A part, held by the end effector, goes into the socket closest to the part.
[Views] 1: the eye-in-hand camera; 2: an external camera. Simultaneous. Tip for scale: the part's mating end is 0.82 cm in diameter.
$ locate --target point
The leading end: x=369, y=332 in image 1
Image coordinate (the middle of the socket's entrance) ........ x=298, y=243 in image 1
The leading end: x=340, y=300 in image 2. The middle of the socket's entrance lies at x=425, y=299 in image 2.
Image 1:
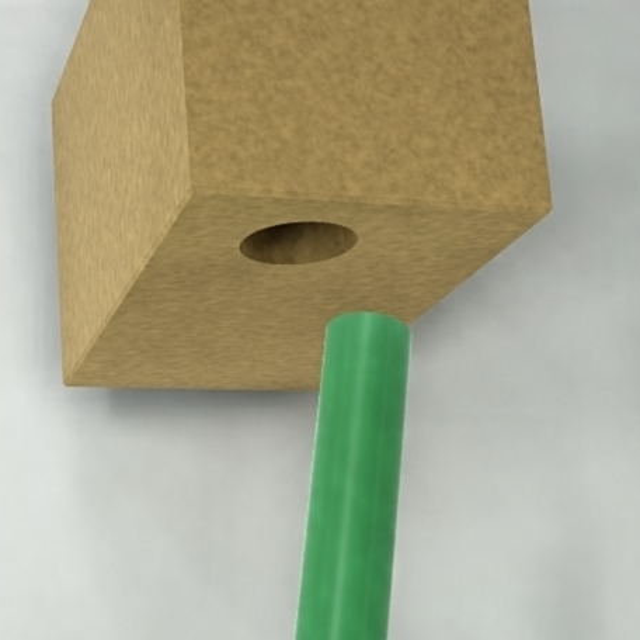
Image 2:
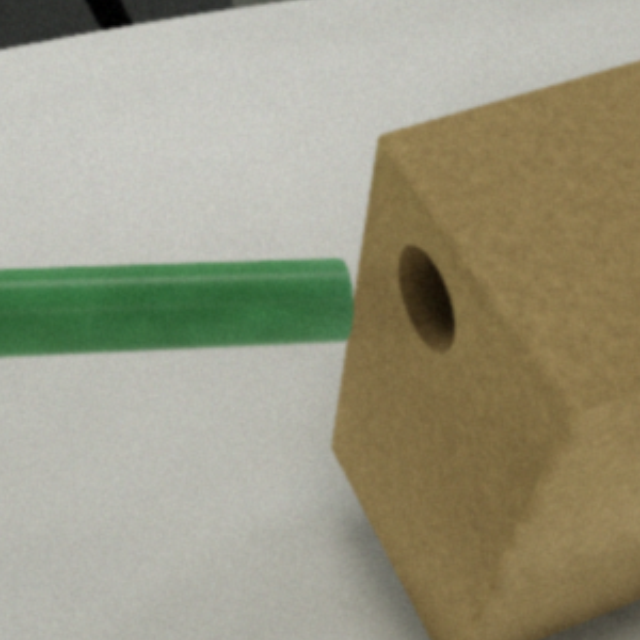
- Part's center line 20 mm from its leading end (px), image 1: x=349, y=535
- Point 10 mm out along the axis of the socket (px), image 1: x=306, y=340
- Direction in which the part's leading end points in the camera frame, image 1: [0.10, -0.91, 0.39]
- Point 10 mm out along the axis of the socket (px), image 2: x=339, y=327
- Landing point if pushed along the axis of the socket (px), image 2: x=453, y=264
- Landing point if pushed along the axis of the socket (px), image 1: x=358, y=211

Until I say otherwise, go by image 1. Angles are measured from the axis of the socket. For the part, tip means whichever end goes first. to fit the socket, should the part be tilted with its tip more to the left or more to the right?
left

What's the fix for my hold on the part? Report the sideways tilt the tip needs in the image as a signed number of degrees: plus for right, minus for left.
-10°

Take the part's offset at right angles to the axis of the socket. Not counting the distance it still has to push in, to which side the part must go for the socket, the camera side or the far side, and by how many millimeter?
To the far side, 7 mm.

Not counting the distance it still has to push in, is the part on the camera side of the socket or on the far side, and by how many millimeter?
On the camera side, 7 mm.

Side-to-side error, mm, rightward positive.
6 mm

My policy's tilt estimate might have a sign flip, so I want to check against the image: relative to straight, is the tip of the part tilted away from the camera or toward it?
The tip is tilted away from the camera.

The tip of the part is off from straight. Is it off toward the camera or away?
away

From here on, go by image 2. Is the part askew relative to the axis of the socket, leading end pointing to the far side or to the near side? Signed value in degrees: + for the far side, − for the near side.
-1

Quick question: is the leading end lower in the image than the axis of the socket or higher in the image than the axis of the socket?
Higher

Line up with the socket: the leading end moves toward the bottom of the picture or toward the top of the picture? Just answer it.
Down

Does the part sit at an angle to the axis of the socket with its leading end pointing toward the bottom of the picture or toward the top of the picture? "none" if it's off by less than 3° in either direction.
Down

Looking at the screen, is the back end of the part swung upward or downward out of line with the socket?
upward
